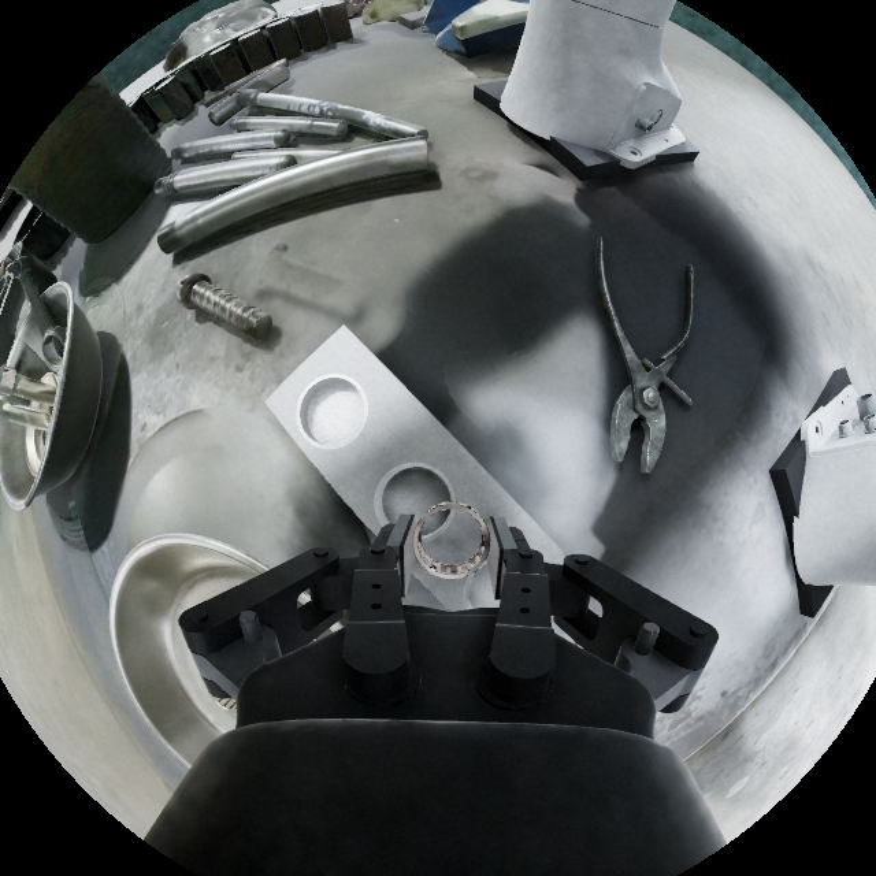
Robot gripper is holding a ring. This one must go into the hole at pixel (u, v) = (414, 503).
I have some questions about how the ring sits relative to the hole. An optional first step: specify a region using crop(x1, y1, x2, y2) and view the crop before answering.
crop(370, 380, 610, 620)
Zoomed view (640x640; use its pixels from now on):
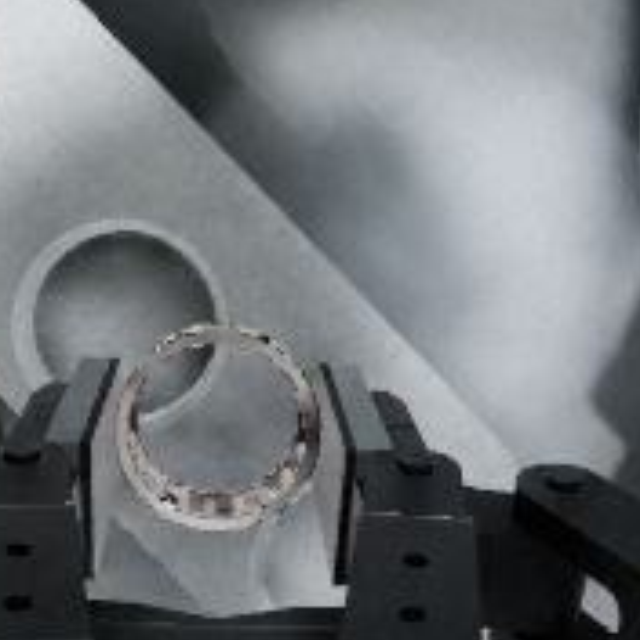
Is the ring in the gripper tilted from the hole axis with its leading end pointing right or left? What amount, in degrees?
0°
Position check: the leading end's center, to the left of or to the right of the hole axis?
right
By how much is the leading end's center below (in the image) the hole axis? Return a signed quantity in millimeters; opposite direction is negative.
15
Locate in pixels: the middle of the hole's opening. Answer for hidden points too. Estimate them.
(118, 328)
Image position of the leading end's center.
(217, 414)
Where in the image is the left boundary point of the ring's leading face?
(124, 414)
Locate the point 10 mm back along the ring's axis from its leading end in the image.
(217, 424)
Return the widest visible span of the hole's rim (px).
197
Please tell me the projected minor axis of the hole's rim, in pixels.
193
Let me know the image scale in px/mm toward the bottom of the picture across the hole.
5.2
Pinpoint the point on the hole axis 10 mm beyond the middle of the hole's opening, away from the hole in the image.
(113, 331)
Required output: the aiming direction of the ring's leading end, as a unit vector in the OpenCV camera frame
[0.04, 0.12, 0.99]
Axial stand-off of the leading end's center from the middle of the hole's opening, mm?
Unclear when looking along the axis: probably 7 to 26 mm. A side view would help.
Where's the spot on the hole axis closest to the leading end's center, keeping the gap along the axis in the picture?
(111, 332)
